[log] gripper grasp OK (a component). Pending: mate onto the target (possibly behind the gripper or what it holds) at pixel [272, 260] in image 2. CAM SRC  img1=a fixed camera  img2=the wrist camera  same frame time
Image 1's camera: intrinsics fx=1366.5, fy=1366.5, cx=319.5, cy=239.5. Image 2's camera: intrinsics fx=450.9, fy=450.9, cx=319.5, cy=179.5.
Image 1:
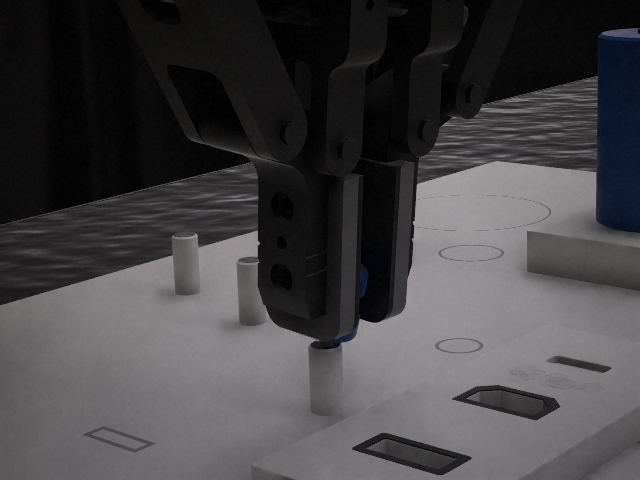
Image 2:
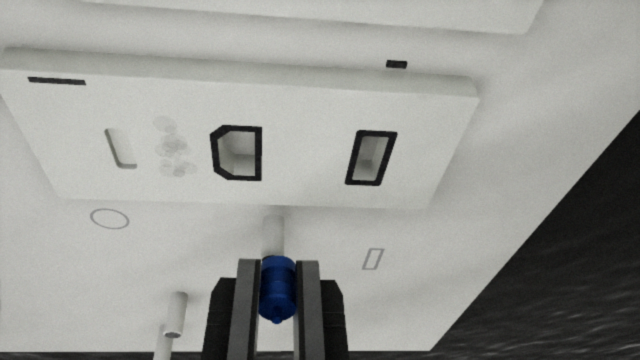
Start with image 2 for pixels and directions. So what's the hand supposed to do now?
Swing the component's back end 15° further from the camera, pivoting on its leading end. Shift the component 2.0 mm to the left and 3.4 mm further from the camera. Then guide it straight on.
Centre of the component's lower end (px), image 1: (330, 330)
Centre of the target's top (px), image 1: (325, 344)
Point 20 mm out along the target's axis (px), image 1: (322, 261)
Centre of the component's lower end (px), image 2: (278, 268)
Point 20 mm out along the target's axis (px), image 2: (270, 318)
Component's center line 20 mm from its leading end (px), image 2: (276, 319)
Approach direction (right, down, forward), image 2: [-0.04, -0.78, 0.63]
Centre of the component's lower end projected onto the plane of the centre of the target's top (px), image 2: (278, 256)
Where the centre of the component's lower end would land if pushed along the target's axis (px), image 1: (330, 349)
